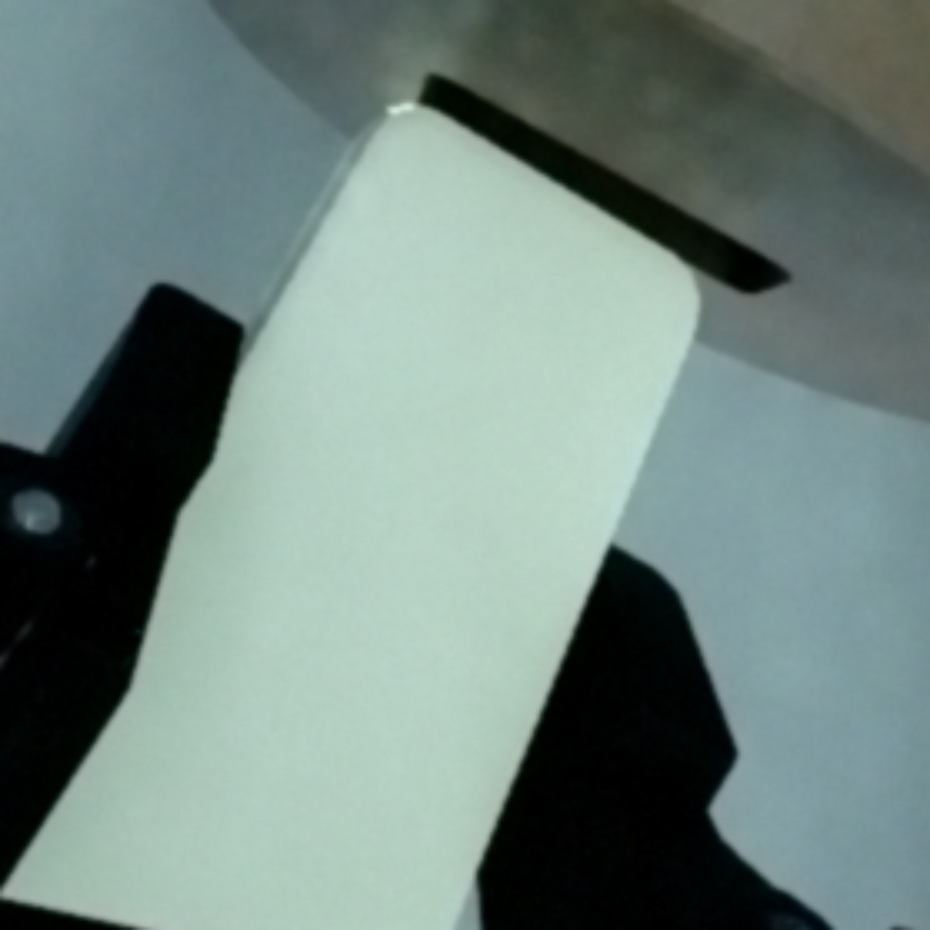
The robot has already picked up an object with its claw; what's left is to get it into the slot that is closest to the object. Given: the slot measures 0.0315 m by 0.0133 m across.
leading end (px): [540, 187]
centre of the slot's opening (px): [594, 187]
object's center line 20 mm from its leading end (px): [421, 429]
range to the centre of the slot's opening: 10.5 cm
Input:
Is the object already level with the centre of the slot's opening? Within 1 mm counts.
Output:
yes
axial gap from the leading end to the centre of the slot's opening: 0.8 mm
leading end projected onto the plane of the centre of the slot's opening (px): [545, 177]
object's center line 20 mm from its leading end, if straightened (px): [420, 428]
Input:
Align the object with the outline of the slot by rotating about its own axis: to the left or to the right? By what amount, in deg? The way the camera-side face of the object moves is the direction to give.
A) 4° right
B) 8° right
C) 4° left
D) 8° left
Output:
D
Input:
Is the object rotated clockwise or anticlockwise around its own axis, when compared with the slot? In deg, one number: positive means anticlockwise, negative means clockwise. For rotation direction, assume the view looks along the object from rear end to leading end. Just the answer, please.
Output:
-8
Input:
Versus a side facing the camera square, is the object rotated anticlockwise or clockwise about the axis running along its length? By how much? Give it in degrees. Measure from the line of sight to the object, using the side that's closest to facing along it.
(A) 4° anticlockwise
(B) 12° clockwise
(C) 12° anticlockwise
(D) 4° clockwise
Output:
B
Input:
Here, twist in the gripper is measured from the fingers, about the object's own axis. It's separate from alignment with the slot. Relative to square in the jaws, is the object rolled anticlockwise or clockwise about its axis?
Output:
anticlockwise
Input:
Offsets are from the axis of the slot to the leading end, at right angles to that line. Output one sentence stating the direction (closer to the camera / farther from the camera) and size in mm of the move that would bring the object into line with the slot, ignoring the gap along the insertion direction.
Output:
Move it 4.9 mm closer to the camera.
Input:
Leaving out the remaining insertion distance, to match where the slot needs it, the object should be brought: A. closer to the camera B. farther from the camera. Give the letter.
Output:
A
